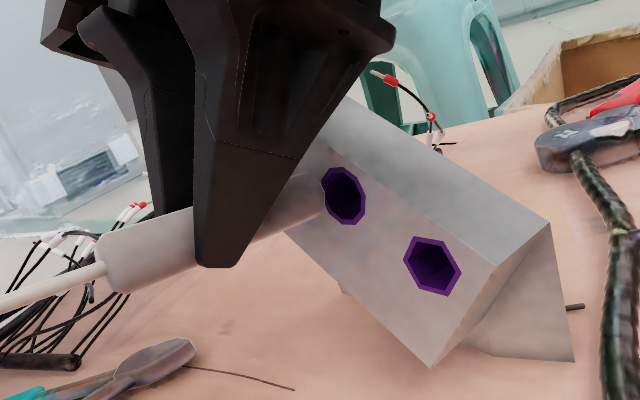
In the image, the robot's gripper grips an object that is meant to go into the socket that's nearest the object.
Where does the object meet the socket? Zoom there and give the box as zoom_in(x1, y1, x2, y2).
zoom_in(170, 60, 420, 310)
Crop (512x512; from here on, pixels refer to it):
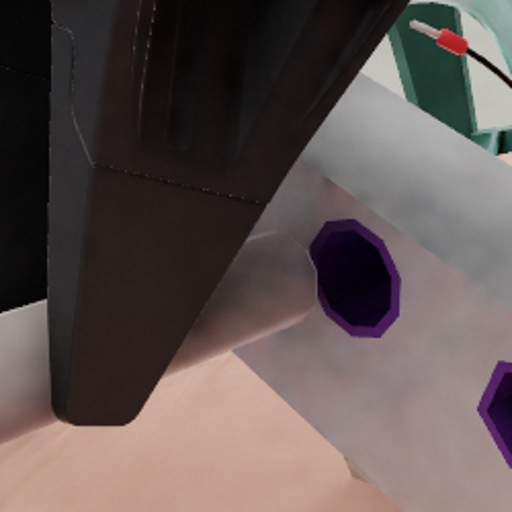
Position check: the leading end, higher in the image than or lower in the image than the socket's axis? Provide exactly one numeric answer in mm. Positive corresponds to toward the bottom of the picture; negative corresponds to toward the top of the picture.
-4.9
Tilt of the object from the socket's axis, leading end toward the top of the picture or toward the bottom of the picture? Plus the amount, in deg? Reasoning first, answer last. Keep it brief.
Leading end at (292, 273)
50 mm back along its center line: (36, 364)
If it were straight, that would be at (36, 371)
The difference has a component of 6.6 px toward the top of the picture
At about 7.11 px/mm, that's 6.6 / 7.11 = 0.9 mm
Its back end leans asin(0.9 / 50) = 1° that way, so its leading end points toward the bottom of the picture
Final answer: 1 degree down
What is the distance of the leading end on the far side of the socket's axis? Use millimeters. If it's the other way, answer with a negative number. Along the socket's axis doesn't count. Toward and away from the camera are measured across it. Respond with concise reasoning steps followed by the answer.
Leading end at (292, 273), socket at (353, 279)
Gap along the axis ≈ 5.9 mm
Pushed straight in, it lands at (316, 264)
Its miss has a component of 28.4 px further from the camera
Scale that way ≈ 3.77 px/mm
Offset = 28.4 / 3.77 = 7.5 mm
Final answer: 7.5
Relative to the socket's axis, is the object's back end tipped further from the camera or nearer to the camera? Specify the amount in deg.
1 degree nearer
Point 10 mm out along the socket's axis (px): (312, 296)
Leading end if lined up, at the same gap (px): (329, 289)
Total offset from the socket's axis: 9.0 mm
